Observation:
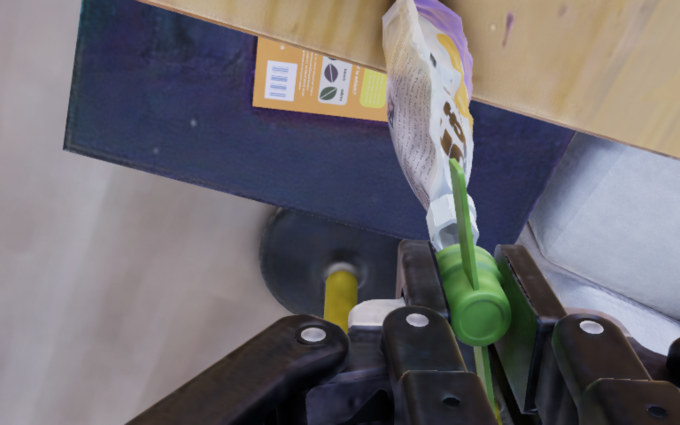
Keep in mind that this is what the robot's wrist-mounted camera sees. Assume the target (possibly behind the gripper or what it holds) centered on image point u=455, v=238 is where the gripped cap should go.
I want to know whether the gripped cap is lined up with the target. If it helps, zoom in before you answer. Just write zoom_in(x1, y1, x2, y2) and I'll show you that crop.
zoom_in(350, 140, 610, 400)
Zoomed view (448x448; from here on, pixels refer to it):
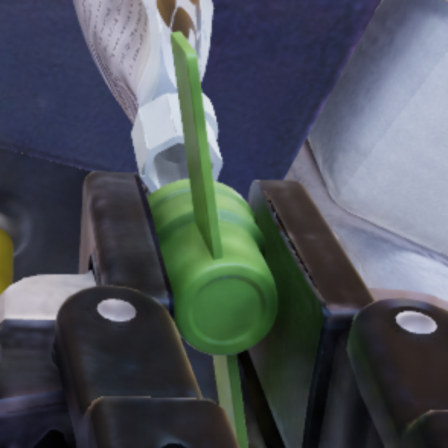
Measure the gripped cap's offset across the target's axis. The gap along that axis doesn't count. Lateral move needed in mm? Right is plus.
1.2 mm
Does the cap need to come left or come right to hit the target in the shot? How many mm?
Right, 1.2 mm
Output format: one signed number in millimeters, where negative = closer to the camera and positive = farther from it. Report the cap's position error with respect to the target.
-4.1
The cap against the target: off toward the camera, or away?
toward the camera
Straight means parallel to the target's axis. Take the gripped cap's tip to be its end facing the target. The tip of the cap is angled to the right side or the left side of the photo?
It is angled to the left side.
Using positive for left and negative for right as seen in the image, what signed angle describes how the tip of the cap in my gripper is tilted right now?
7.7°
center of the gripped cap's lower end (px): [189, 238]
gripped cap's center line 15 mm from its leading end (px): [218, 291]
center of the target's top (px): [181, 169]
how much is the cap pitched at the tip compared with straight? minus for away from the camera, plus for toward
-10.0°
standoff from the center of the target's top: 21.6 mm
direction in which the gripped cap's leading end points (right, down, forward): [-0.09, -0.35, 0.93]
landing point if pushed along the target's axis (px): [168, 149]
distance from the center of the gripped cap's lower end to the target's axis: 4.3 mm
